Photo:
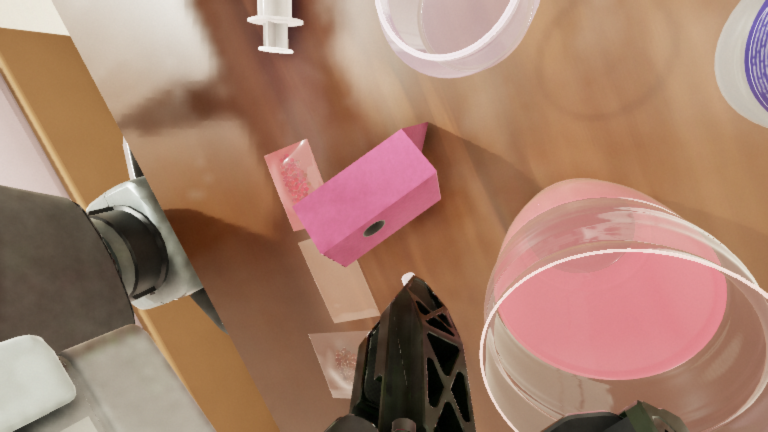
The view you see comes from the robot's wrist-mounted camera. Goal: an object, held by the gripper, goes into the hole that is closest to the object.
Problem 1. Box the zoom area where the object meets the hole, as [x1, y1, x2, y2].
[360, 200, 460, 300]
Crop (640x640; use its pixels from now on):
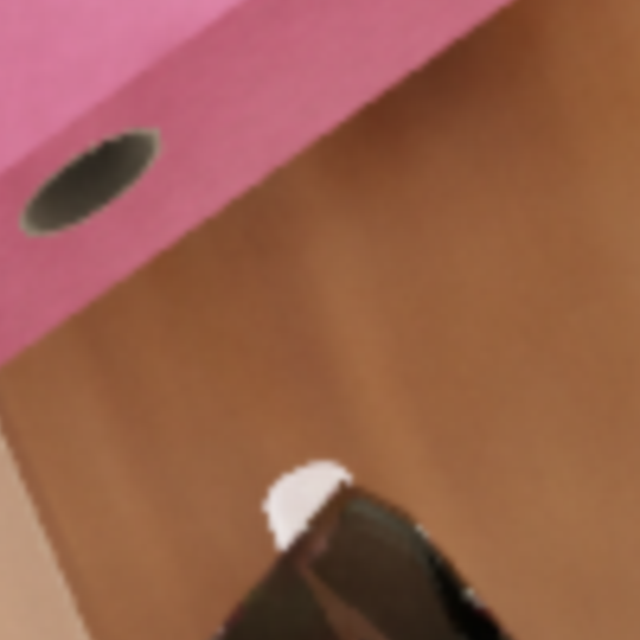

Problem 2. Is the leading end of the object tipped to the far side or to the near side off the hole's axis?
far side

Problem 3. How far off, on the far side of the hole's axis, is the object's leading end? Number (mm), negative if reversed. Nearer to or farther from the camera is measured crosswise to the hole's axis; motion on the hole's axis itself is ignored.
5.0

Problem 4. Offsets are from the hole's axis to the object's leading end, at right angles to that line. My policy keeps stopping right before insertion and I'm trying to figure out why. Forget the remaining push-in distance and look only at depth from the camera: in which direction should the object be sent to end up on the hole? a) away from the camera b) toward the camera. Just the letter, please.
b

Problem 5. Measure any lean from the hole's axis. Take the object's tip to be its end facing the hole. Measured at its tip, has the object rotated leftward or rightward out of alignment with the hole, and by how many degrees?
Rightward, 9°

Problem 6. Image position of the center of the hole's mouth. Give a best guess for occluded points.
(90, 183)

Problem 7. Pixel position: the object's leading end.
(303, 484)

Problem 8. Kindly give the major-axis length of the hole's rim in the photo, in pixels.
158 px

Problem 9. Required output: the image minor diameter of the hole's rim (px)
55 px

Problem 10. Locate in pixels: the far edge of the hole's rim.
(106, 205)

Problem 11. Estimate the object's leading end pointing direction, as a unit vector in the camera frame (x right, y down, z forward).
[-0.36, -0.74, 0.56]

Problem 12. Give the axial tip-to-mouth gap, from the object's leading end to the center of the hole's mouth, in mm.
25.1 mm

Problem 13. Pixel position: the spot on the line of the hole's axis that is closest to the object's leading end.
(293, 473)

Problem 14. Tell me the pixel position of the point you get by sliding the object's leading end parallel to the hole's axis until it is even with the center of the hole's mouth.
(105, 201)
